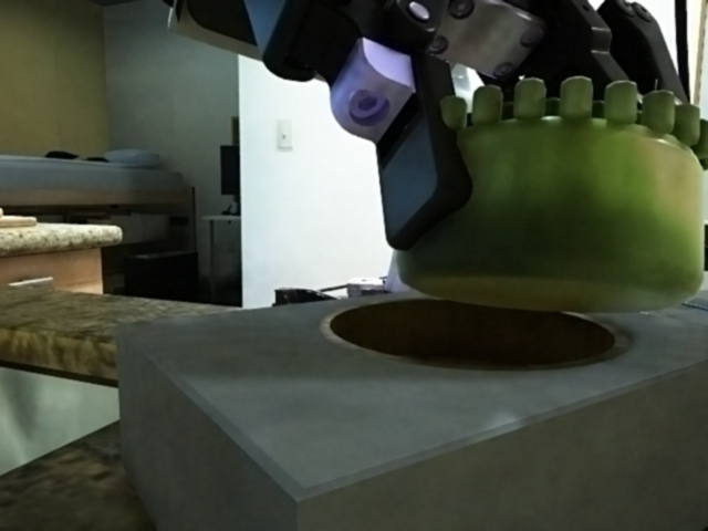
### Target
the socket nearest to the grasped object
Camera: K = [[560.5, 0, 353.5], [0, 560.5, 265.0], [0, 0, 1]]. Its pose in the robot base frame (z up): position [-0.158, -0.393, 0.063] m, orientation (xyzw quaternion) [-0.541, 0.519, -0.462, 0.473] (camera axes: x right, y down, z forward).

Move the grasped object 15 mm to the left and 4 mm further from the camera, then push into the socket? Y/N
No. Swing the grasped object's rear end 16.8° nearer to the camera, pivoting on its lower end. Then make that move, and push it straight in.
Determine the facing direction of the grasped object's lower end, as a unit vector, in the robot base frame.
[-0.28, 0.09, -0.96]
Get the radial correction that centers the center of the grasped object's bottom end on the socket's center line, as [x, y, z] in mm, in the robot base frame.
[6.7, 13.5, 0.0]
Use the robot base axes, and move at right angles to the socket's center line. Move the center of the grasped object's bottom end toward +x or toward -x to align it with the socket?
+x
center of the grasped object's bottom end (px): (535, 298)
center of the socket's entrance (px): (465, 324)
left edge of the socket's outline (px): (335, 316)
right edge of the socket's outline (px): (613, 334)
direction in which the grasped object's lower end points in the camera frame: [-0.10, 0.98, -0.15]
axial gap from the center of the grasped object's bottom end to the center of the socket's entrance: 8 mm
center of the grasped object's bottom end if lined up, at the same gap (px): (466, 291)
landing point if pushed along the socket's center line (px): (533, 333)
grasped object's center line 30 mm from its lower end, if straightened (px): (542, 155)
